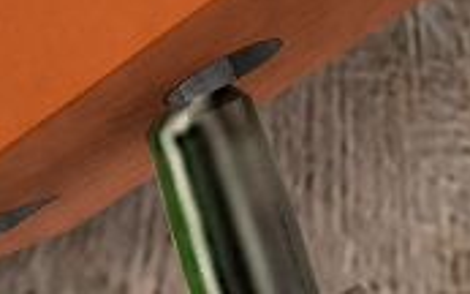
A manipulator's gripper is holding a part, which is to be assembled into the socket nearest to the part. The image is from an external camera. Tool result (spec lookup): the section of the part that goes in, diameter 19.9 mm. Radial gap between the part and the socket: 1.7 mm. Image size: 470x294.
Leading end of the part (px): [193, 98]
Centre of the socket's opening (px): [224, 72]
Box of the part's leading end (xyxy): [147, 80, 237, 117]
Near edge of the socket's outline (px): [220, 59]
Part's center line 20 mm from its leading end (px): [231, 212]
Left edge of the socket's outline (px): [168, 101]
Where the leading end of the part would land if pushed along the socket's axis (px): [186, 80]

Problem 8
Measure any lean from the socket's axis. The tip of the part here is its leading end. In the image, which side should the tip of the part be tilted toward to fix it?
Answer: Left

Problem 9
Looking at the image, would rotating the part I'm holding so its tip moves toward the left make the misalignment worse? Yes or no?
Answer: No

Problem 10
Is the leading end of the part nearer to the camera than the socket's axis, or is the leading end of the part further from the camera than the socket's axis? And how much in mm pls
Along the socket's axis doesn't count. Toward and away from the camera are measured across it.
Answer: Hard to tell from this view: probably between 13.0 mm nearer and 2.0 mm nearer. I'd look again from closer, or from another side.

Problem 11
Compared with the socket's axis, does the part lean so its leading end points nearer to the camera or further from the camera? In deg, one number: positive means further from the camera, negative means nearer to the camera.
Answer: -10.8

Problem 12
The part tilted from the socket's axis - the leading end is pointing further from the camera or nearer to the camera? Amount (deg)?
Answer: 10.8° nearer
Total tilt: 12.0°
